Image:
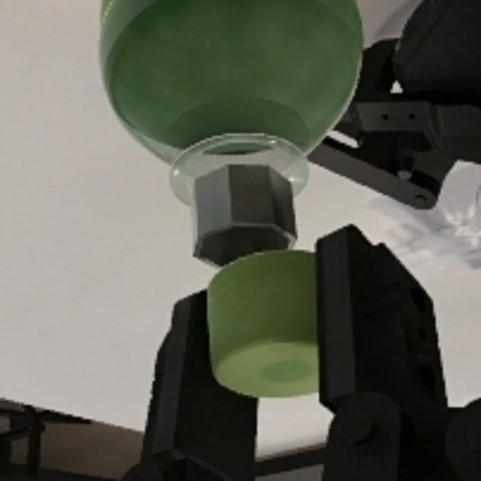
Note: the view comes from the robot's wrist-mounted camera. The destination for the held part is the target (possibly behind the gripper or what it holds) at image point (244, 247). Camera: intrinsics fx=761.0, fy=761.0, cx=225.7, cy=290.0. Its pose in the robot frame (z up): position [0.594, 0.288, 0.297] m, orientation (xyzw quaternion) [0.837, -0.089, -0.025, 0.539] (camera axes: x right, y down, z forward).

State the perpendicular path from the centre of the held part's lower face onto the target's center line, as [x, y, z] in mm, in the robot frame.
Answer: [-7.8, -11.3, 0.0]
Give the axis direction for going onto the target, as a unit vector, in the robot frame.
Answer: [0.00, 0.00, -1.00]
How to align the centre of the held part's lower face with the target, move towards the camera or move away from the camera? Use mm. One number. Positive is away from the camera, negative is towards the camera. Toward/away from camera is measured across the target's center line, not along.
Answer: +12.0
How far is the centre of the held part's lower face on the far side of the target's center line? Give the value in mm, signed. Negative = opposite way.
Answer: -12.0
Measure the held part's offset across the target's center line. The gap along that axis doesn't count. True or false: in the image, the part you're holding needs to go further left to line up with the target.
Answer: True
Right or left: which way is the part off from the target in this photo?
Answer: It's off to the right.
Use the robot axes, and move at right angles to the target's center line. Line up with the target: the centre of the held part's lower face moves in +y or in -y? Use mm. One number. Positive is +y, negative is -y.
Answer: -11.3
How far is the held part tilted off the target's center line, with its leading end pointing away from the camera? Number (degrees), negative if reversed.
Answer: +5
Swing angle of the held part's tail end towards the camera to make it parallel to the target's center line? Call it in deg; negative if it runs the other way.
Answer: -5
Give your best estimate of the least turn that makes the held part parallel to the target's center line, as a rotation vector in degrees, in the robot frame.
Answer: [5, 0, 0]
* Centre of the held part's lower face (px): [279, 289]
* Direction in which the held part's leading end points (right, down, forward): [-0.04, -0.86, 0.50]
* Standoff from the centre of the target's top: 16.3 mm
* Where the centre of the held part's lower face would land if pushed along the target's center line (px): [273, 218]
